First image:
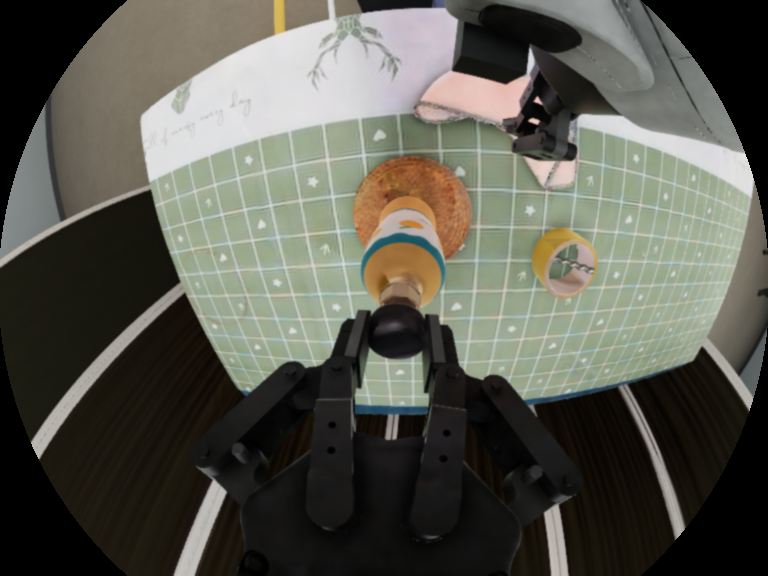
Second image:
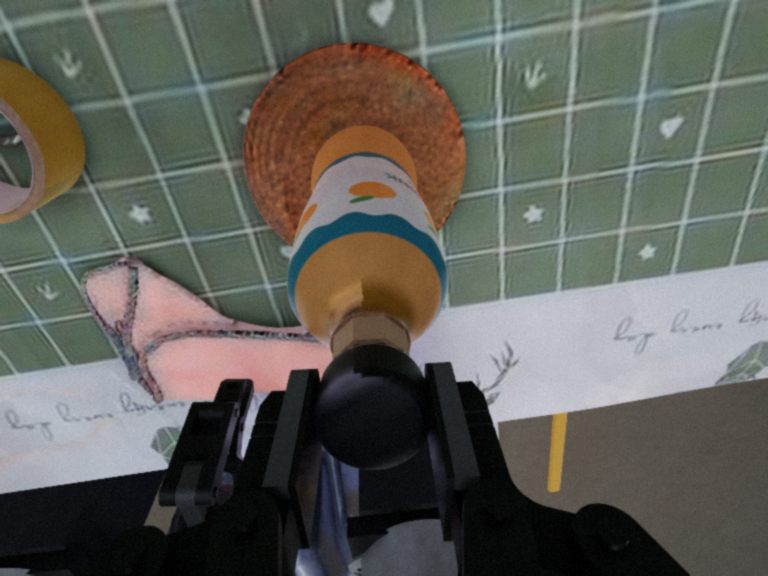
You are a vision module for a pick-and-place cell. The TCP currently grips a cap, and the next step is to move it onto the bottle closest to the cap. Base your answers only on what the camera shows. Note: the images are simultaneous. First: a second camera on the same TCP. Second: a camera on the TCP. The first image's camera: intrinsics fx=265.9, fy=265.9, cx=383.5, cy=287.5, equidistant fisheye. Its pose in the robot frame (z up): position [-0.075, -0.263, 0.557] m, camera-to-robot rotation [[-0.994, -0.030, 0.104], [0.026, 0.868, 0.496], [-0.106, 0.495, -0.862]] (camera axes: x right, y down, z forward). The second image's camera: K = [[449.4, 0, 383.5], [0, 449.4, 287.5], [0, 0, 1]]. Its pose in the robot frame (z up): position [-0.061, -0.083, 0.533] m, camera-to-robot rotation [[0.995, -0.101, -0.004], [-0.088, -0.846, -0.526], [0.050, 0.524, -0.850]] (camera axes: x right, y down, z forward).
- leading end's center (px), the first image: (397, 319)
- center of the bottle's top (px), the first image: (399, 311)
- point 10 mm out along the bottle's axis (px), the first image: (398, 321)
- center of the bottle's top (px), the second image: (371, 369)
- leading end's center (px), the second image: (372, 387)
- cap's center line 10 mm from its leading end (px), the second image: (372, 407)
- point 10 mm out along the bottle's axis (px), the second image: (372, 393)
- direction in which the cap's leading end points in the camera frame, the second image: [-0.03, -0.32, 0.95]
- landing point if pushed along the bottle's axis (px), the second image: (372, 369)
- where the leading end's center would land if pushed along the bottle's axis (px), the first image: (398, 311)

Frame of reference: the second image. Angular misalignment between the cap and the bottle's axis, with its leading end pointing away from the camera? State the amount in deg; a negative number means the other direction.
13

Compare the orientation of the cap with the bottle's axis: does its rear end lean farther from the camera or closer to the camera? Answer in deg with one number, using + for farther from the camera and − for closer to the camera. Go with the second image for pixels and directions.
-13

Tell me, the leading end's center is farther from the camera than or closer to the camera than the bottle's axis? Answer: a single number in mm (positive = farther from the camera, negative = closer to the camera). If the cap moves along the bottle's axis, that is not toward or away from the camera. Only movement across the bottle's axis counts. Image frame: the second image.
0

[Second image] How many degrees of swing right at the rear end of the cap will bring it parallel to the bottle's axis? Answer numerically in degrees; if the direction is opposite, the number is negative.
1

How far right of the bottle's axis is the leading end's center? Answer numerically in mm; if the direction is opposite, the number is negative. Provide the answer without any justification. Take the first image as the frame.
0
